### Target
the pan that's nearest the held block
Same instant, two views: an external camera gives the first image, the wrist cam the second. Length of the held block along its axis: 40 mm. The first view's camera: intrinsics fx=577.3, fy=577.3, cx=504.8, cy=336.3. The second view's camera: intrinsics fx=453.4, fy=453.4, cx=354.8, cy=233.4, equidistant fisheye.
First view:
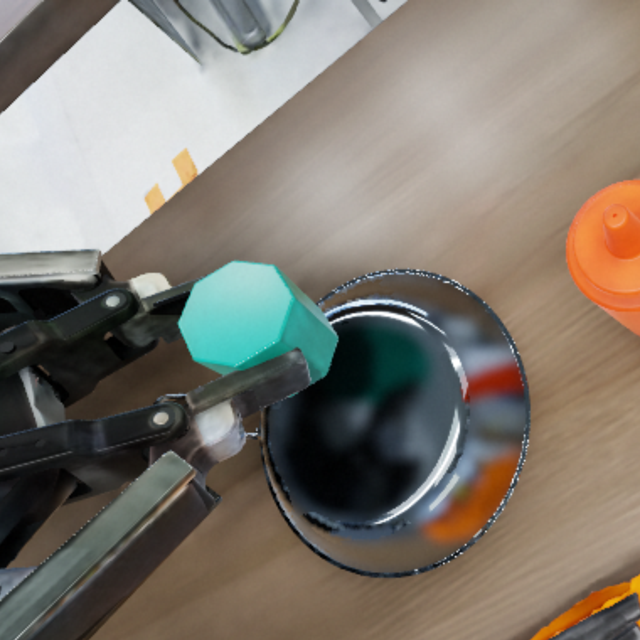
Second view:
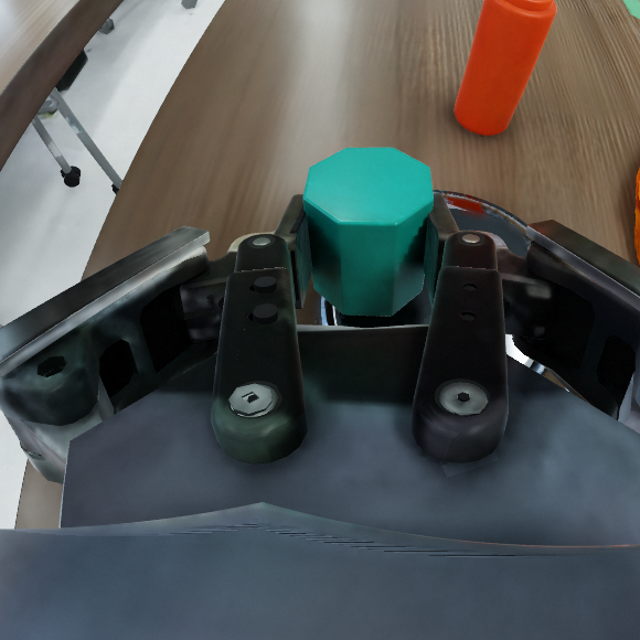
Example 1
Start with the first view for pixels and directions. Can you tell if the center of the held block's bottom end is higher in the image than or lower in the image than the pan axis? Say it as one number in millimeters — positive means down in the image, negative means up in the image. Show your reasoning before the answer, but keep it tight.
Leading end at (289, 350), pan at (354, 414)
Gap along the axis ≈ 18.7 mm
Pushed straight on, it lands at (318, 356)
Its miss has a component of 51.7 px up in the image
Scale that way ≈ 2.42 px/mm
Offset = 51.7 / 2.42 = 21.4 mm
Answer: -21.4
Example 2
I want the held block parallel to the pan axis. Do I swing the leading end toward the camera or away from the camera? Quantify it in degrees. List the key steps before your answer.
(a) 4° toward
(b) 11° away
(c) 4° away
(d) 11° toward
Leading end at (289, 350)
30 mm back along its center line: (250, 322)
If it were straight, that would be at (232, 337)
The difference has a component of 12.6 px toward the camera
At about 2.25 px/mm, that's 12.6 / 2.25 = 5.6 mm
Its rear end leans asin(5.6 / 30) = 11° that way, so its leading end points away from the camera
Answer: d
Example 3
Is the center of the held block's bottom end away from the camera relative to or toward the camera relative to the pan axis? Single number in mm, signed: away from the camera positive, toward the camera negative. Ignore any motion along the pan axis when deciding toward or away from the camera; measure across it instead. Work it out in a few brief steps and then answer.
The first view: leading end at (289, 350), pan at (354, 414)
The second view: leading end at (369, 273), pan at (449, 293)
Let g be the gap along the axis, d the offset away from the first view's camera, and s the offset downward in the first view
s ≈ -21.4 mm
In the first view it looks 27.9 mm out along the axis: 0.55 g + 0.83 d + 0.07 s = 27.9
In the second view it looks -4.1 mm out along the axis: 0.44 g - 0.84 d - 0.33 s = -4.1
Solving: g = 18.7 mm, d = 23.1 mm
Answer: 23.1
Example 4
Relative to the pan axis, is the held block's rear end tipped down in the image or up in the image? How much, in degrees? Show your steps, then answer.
Leading end at (289, 350)
30 mm back along its center line: (250, 322)
If it were straight, that would be at (232, 337)
The difference has a component of 17.5 px up in the image
At about 2.87 px/mm, that's 17.5 / 2.87 = 6.1 mm
Its rear end leans asin(6.1 / 30) = 12° that way, so its leading end points down in the image
Answer: 12° up
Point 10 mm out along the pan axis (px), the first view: (340, 413)
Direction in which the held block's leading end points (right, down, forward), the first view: [0.10, 0.34, 0.93]
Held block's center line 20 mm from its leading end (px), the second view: (369, 231)
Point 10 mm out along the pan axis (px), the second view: (453, 282)
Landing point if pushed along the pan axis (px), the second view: (369, 294)
